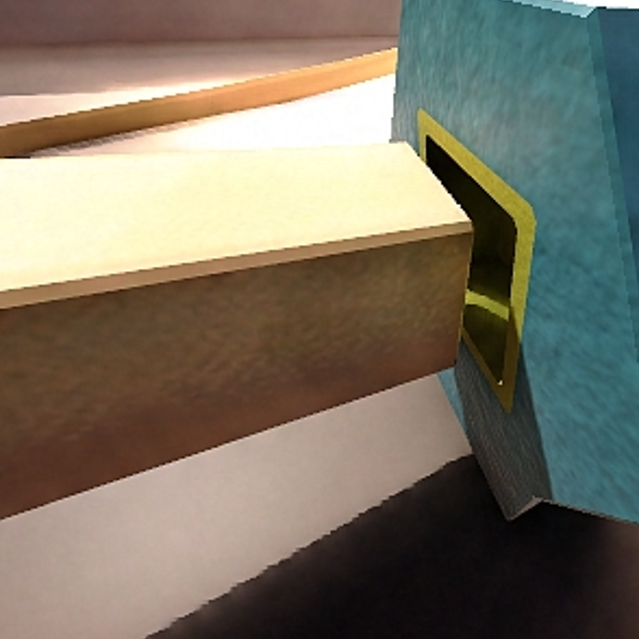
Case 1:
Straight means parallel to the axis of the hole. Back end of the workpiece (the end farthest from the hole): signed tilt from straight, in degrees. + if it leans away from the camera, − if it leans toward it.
-3°

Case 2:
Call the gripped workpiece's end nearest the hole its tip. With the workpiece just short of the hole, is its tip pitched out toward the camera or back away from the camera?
Back away from the camera

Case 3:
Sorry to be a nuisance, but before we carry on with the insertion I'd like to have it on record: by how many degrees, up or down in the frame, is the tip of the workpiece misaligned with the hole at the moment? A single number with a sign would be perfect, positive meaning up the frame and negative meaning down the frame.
-4°

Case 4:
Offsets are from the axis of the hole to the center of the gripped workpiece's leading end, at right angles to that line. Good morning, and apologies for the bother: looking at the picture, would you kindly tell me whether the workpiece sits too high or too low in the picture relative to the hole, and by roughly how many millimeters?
Too high, by 2.4 mm

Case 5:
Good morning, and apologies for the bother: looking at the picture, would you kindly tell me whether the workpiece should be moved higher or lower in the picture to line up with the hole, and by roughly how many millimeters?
Lower, by 2.4 mm

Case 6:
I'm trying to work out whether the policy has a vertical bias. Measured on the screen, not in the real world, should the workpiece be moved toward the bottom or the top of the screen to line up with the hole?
Bottom

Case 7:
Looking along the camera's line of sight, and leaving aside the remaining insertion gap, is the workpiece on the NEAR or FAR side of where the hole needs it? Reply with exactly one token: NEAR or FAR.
FAR

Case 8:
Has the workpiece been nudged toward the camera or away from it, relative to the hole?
Away from it

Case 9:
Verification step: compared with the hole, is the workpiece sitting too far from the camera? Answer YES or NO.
YES
